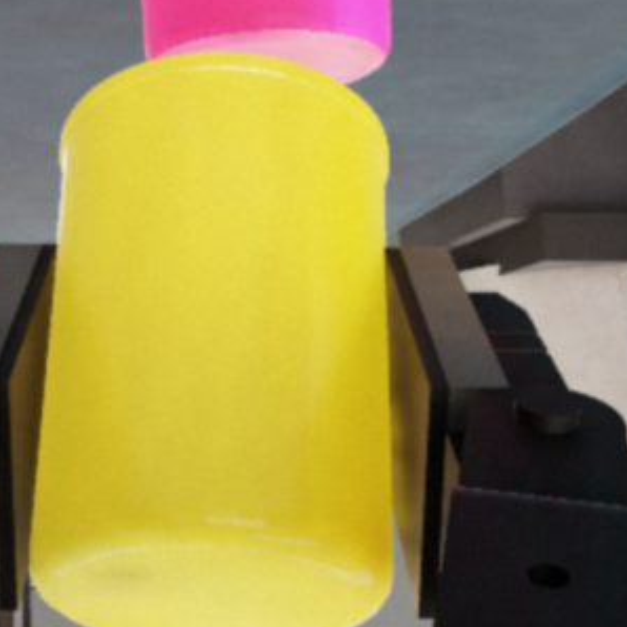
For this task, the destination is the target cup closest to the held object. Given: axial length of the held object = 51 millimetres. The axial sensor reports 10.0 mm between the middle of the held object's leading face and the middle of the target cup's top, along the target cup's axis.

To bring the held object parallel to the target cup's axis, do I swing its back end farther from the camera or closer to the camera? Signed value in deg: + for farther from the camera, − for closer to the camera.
24

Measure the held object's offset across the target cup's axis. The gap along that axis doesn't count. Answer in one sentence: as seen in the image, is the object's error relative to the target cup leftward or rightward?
Its error is leftward.

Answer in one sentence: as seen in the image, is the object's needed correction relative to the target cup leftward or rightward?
Its needed correction is rightward.

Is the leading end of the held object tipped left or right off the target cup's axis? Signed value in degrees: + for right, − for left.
3

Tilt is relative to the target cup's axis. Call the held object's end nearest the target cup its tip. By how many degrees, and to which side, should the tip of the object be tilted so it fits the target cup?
3° to the left
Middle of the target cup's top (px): [268, 70]
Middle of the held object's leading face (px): [223, 155]
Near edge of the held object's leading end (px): [221, 50]
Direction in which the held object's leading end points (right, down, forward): [0.05, -0.81, 0.59]
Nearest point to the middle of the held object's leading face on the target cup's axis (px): [271, 154]
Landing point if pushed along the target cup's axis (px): [221, 71]
